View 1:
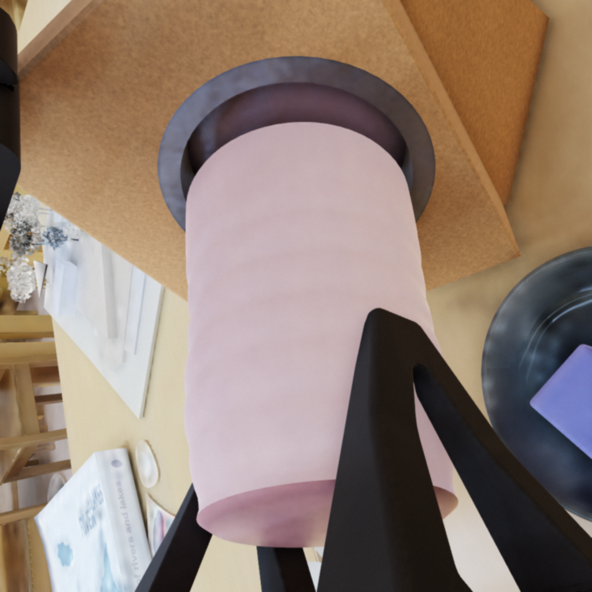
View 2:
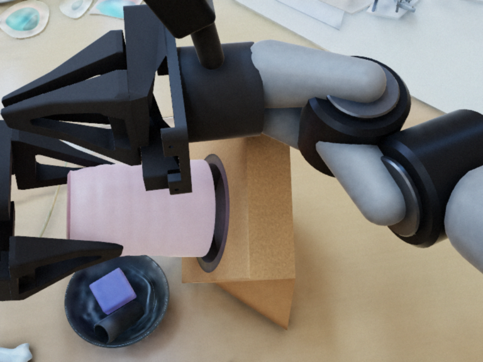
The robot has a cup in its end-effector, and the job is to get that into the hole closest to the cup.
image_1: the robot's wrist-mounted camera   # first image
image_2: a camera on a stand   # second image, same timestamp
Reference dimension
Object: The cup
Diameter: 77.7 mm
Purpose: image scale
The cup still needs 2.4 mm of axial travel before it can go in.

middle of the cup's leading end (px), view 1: [298, 215]
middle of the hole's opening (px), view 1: [296, 189]
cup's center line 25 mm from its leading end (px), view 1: [302, 269]
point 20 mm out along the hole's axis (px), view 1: [296, 231]
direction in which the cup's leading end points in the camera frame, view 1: [-0.05, -0.81, 0.58]
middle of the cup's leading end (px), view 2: [202, 207]
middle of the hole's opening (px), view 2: [208, 212]
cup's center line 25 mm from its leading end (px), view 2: [171, 207]
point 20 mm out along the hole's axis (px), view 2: [183, 211]
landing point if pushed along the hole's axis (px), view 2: [205, 208]
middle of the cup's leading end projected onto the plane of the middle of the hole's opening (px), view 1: [298, 210]
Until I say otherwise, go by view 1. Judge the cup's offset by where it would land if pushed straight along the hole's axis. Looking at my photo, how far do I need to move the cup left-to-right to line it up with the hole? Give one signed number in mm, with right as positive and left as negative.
-0.6 mm
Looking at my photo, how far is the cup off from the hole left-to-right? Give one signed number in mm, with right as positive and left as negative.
+0.6 mm
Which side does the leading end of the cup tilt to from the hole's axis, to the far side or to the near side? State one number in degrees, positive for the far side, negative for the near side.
-2
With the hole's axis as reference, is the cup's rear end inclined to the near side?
no
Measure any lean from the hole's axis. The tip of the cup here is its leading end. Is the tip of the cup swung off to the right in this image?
No.
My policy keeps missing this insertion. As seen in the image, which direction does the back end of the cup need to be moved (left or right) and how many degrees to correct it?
Left, 3 degrees
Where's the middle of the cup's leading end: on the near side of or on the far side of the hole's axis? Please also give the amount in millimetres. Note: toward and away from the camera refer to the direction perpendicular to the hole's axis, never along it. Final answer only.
far side, 9.5 mm
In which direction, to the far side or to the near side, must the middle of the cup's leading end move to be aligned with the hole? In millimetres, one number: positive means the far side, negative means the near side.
-9.5
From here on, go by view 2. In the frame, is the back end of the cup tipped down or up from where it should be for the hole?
down
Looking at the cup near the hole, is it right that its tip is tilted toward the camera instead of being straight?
Yes
